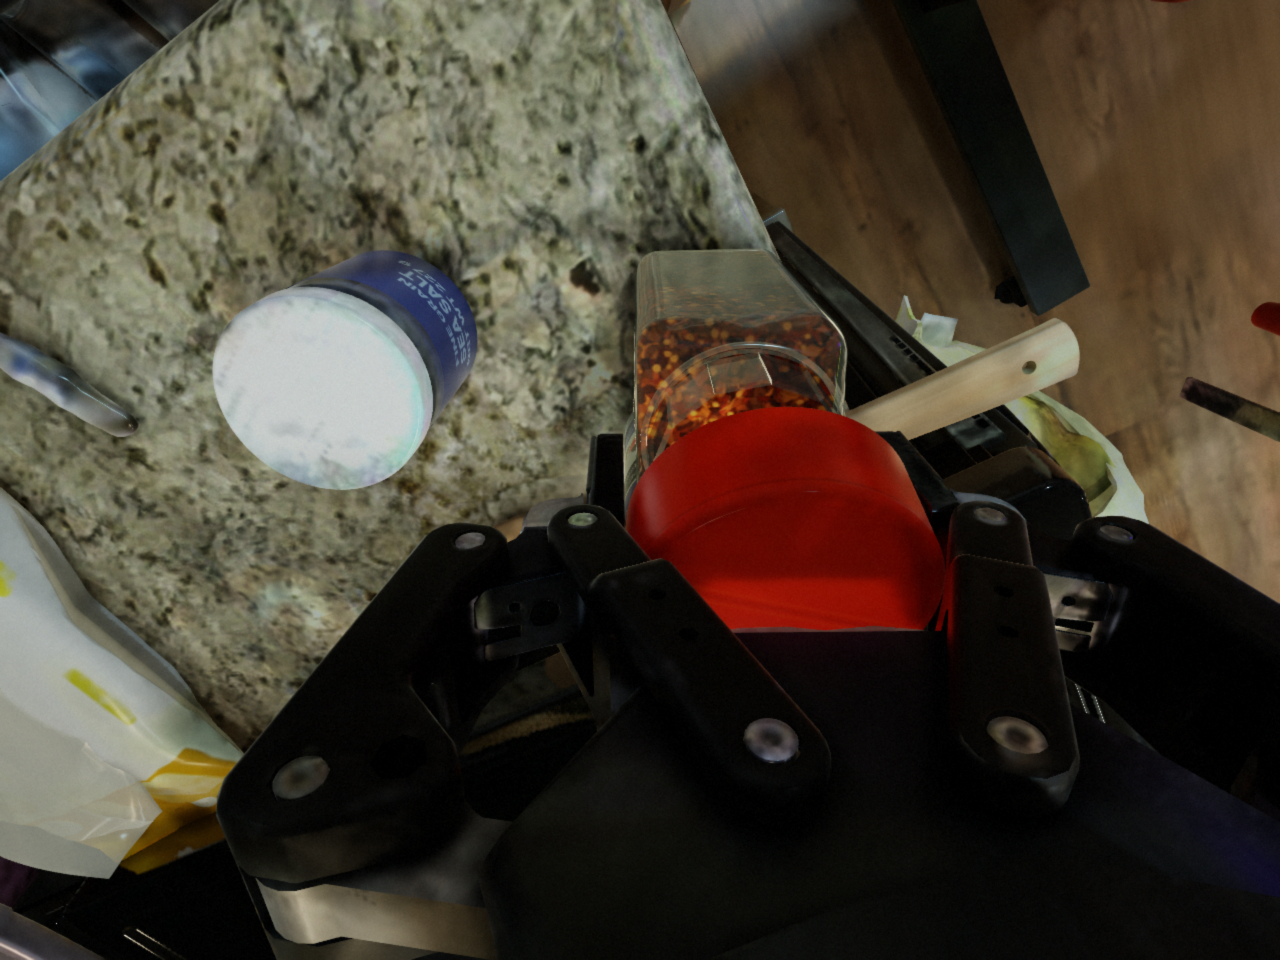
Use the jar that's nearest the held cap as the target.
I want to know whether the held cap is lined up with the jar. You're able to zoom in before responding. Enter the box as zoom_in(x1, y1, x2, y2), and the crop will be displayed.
zoom_in(570, 270, 1060, 760)
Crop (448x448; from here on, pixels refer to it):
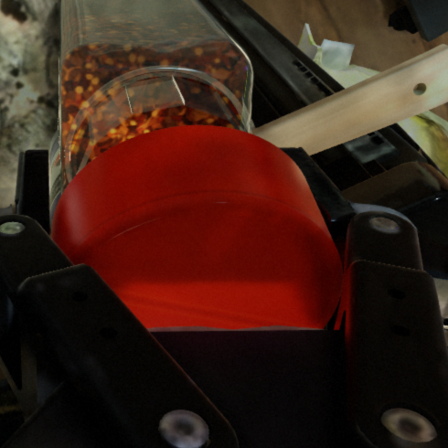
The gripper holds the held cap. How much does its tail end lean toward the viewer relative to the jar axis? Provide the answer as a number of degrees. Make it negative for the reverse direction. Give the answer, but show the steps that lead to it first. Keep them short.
Leading end at [179, 231]
20 mm back along its center line: [194, 302]
If it were straight, that would be at [196, 286]
The difference has a component of 16.0 px away from the viewer
At about 4.1 px/mm, that's 16.0 / 4.1 = 3.9 mm
Its tail end leans asin(3.9 / 20) = 11° that way, so its leading end points toward the viewer
So: -11
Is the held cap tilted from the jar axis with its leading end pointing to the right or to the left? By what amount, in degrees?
right, 4°
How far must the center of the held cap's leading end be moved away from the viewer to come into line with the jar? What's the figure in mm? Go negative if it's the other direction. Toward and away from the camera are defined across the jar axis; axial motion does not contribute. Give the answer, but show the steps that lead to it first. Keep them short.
Leading end at [179, 231], jar at [168, 191]
Gap along the axis ≈ 28.2 mm
Pushed straight on, it lands at [162, 173]
Its miss has a component of 18.7 px toward the viewer
Scale that way ≈ 3.37 px/mm
Offset = 18.7 / 3.37 = 5.5 mm
So: 5.5
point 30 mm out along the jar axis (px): [188, 255]
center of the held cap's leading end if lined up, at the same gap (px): [186, 250]
